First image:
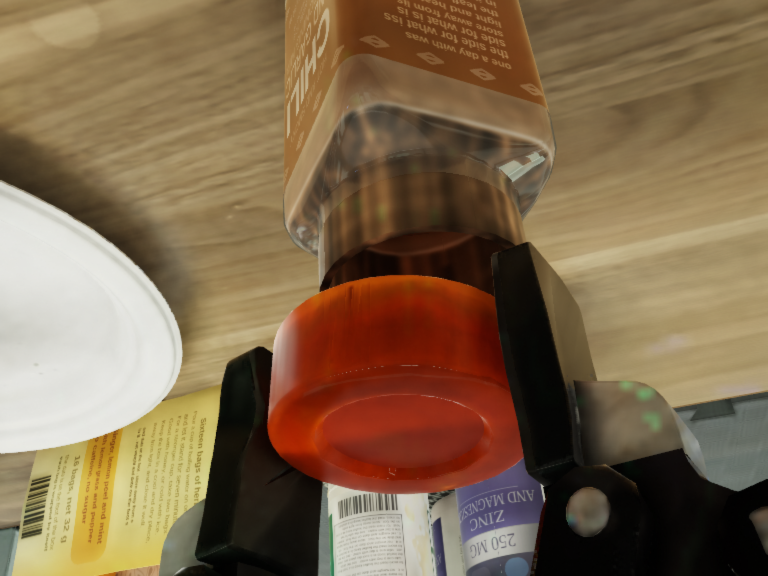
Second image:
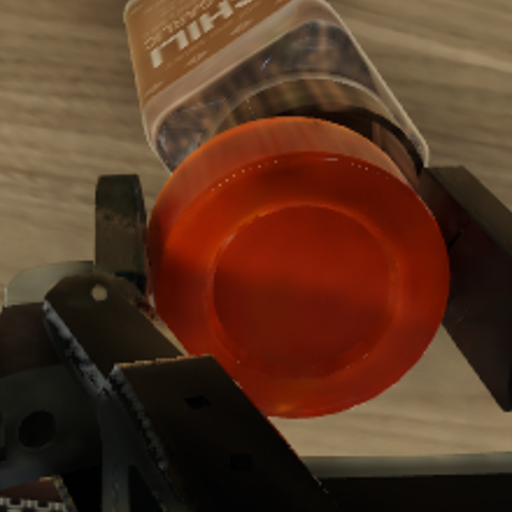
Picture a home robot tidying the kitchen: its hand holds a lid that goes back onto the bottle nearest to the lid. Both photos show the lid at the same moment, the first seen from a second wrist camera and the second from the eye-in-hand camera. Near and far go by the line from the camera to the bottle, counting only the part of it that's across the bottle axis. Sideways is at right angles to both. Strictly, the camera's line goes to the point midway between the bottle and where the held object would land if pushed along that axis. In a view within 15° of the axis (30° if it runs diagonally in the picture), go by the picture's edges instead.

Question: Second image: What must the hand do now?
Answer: Tilt the lid's back end 6° away from the camera, pivoting on its leading end. Shift the lid 8 mm right. Then slide it straight on.
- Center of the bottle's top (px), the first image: [426, 294]
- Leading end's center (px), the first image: [401, 356]
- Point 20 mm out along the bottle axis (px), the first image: [439, 398]
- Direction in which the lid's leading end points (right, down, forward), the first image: [0.01, -0.78, 0.63]
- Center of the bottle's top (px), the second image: [317, 204]
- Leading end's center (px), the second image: [281, 246]
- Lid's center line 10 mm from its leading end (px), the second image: [294, 273]
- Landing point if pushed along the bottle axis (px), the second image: [272, 221]
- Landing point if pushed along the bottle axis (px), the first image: [398, 316]
